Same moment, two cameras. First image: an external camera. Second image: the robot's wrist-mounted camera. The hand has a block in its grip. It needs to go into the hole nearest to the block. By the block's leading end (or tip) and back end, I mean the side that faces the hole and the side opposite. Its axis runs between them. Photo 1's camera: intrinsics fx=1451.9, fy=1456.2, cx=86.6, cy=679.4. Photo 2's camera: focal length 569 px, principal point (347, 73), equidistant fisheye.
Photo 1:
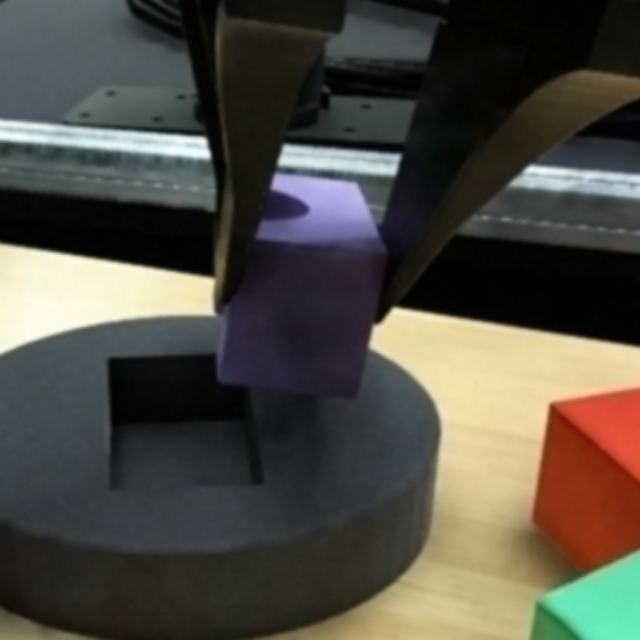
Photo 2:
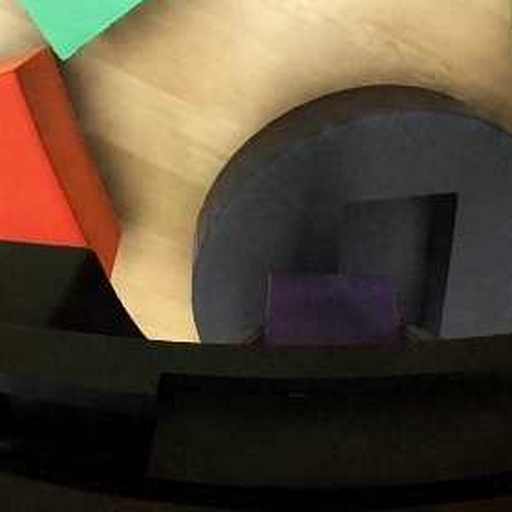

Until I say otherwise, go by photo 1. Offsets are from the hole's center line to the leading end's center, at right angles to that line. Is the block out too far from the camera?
Yes
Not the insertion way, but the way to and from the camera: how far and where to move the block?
13.6 mm closer to the camera
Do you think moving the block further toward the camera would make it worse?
No
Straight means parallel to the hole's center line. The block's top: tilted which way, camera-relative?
Away from the camera.
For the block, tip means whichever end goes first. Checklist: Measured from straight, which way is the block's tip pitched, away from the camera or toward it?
The tip is pitched 6° toward the camera.
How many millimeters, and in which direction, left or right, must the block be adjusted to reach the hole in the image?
27.3 mm, left
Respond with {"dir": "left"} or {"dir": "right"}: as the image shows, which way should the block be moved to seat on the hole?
{"dir": "left"}
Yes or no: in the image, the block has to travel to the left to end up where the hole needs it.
Yes
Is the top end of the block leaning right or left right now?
Right
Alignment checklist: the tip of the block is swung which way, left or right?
left
